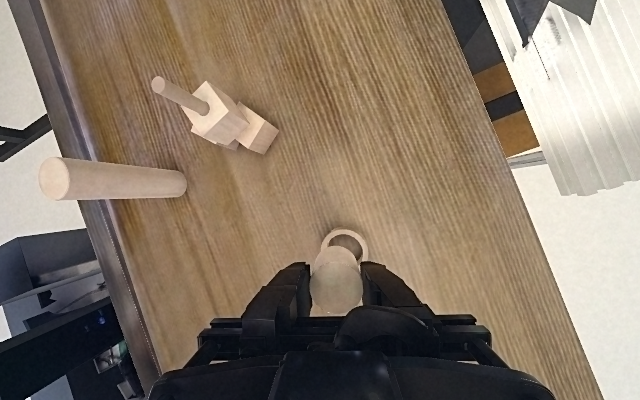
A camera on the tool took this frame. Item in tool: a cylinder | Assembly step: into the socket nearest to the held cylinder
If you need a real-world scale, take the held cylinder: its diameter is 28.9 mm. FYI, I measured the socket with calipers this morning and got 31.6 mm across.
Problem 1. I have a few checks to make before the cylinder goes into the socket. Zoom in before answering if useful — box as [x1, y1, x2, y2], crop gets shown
[280, 200, 390, 310]
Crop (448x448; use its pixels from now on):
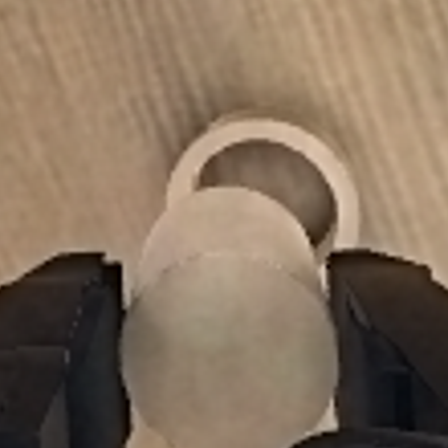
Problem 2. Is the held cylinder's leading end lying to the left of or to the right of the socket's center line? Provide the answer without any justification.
left
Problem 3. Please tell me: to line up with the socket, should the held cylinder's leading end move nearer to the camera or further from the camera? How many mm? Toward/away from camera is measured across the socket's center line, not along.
1.0 mm further
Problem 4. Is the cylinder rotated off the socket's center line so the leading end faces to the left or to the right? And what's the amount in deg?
7° left
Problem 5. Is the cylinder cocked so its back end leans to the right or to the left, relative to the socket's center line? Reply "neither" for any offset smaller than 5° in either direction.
right
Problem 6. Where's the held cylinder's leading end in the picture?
(227, 270)
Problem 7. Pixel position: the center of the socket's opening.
(260, 215)
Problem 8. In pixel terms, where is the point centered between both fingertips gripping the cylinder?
(228, 332)
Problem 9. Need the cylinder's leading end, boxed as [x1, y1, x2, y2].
[141, 185, 315, 355]
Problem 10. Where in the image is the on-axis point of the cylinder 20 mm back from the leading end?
(228, 324)
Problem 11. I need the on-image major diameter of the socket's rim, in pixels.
155
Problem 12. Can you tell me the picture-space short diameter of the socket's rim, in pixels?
145
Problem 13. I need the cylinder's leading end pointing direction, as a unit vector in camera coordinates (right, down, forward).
[0.08, -0.05, 1.00]
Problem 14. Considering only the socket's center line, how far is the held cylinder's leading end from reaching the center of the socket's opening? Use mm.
Can't tell exactly at this size: about 22 to 41 mm. A closer look would help.
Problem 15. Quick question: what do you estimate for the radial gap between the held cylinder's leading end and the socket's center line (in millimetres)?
2.7
